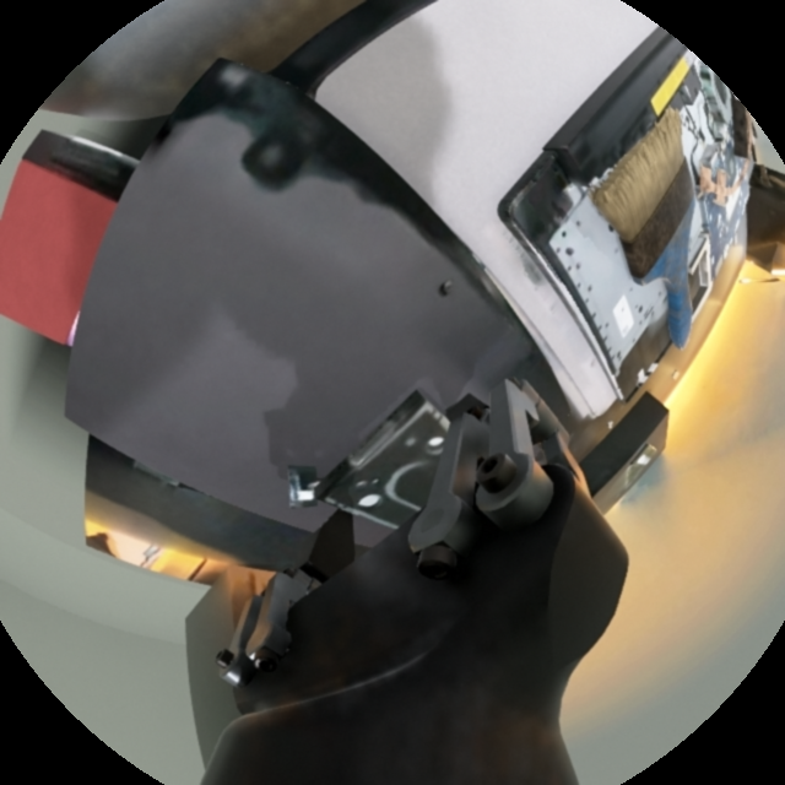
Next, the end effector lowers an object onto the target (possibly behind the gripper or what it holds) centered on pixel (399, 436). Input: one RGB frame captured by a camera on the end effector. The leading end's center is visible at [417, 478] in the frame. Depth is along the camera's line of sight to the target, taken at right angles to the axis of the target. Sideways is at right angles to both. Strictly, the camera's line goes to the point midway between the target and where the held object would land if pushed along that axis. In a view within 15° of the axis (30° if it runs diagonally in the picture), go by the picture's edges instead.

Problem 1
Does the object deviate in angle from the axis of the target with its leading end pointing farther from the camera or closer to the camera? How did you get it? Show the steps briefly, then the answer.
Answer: If it were straight, the object would be seen about 55° from end-on
It's seen about 50° from end-on
Its back end leans 55 - 50 = 5° closer to the camera, so its leading end points farther from the camera
Final answer: Farther

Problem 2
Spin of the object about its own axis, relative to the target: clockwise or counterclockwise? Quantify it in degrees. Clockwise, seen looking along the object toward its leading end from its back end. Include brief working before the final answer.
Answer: Across its leading end, its midline runs from [373, 516] to [464, 435]
Matched to the target, that would run from [375, 516] to [463, 434]
So it's rolled about 2° clockwise
Final answer: 2° clockwise

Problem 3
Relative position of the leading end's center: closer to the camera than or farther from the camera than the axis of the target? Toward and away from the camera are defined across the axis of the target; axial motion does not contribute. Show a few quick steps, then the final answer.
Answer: Leading end at [417, 478], target at [399, 436]
Gap along the axis ≈ 6.5 mm
Pushed straight on, it lands at [413, 470]
Its miss has a component of 37.0 px farther from the camera
Scale that way ≈ 1.18 px/mm
Offset = 37.0 / 1.18 = 31.4 mm
Final answer: Farther

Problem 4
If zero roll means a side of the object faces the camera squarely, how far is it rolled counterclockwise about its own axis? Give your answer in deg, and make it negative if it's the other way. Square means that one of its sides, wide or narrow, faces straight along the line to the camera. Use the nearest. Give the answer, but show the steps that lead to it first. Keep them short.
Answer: Across its leading end, its midline runs from [373, 516] to [464, 435]
Square to the camera, that would run from [363, 508] to [470, 446]
So it's rolled about 18° counterclockwise
Final answer: 18
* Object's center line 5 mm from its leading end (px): [421, 484]
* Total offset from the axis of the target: 31.5 mm
